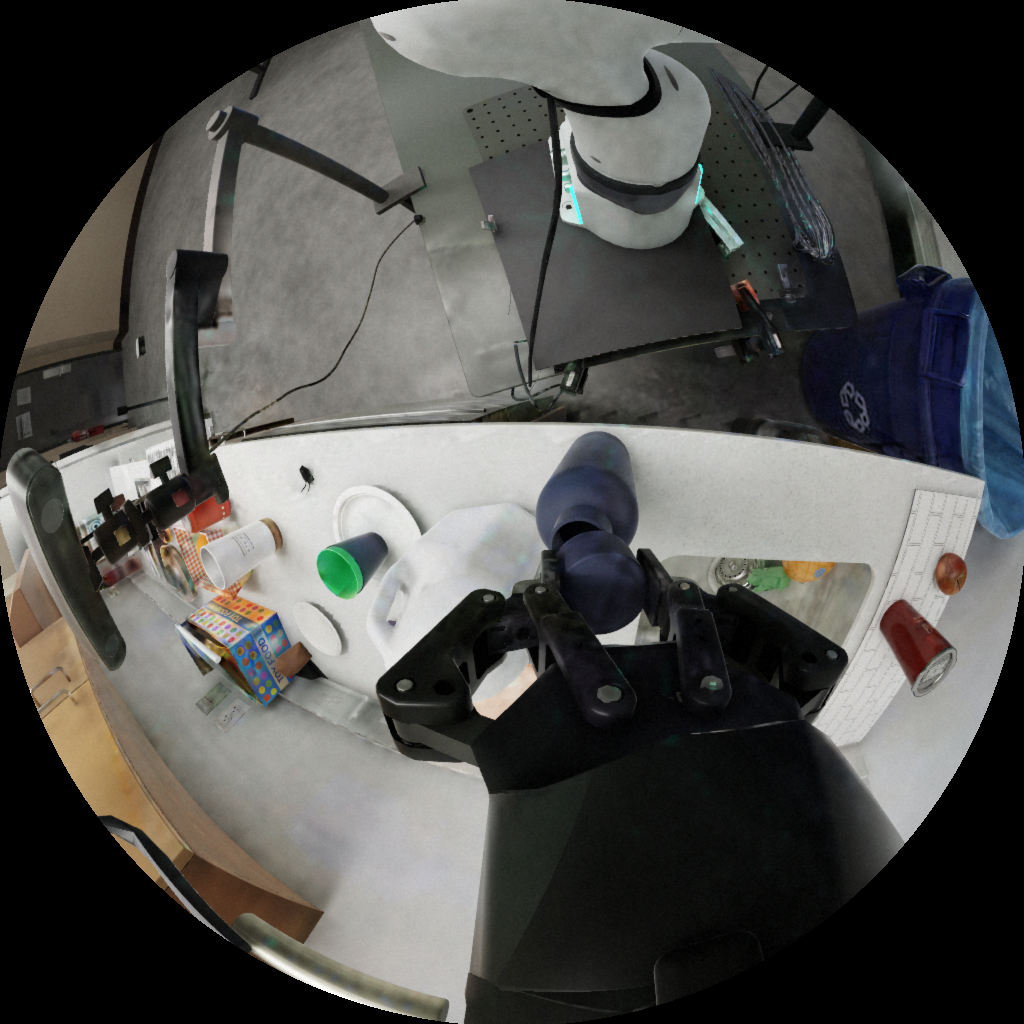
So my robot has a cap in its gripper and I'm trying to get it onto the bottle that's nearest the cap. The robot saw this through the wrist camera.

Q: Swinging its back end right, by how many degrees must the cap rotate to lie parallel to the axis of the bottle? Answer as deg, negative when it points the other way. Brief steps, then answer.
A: Leading end at [593, 569]
20 mm back along its center line: [599, 588]
If it were straight, that would be at [589, 591]
The difference has a component of 9.3 px right
At about 2.18 px/mm, that's 9.3 / 2.18 = 4.3 mm
Its back end leans asin(4.3 / 20) = 12° that way, so its leading end points left
Answer: -12
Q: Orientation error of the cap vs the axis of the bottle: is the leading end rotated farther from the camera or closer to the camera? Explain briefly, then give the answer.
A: Leading end at [593, 569]
20 mm back along its center line: [599, 588]
If it were straight, that would be at [589, 591]
The difference has a component of 3.8 px closer to the camera
At about 1.84 px/mm, that's 3.8 / 1.84 = 2.1 mm
Its back end leans asin(2.1 / 20) = 6° that way, so its leading end points farther from the camera
Answer: farther
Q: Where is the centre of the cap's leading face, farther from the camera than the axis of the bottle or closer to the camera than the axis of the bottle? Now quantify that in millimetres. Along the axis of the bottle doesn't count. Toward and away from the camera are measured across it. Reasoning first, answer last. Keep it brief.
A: Leading end at [593, 569], bottle at [579, 547]
Gap along the axis ≈ 25.0 mm
Pushed straight on, it lands at [596, 547]
Its miss has a component of 2.8 px closer to the camera
Scale that way ≈ 1.57 px/mm
Offset = 2.8 / 1.57 = 1.8 mm
Answer: closer, 1.8 mm
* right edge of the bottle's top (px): [611, 553]
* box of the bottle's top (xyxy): [548, 517, 611, 574]
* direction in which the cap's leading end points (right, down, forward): [0.06, -0.29, 0.96]
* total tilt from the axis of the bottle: 14 deg
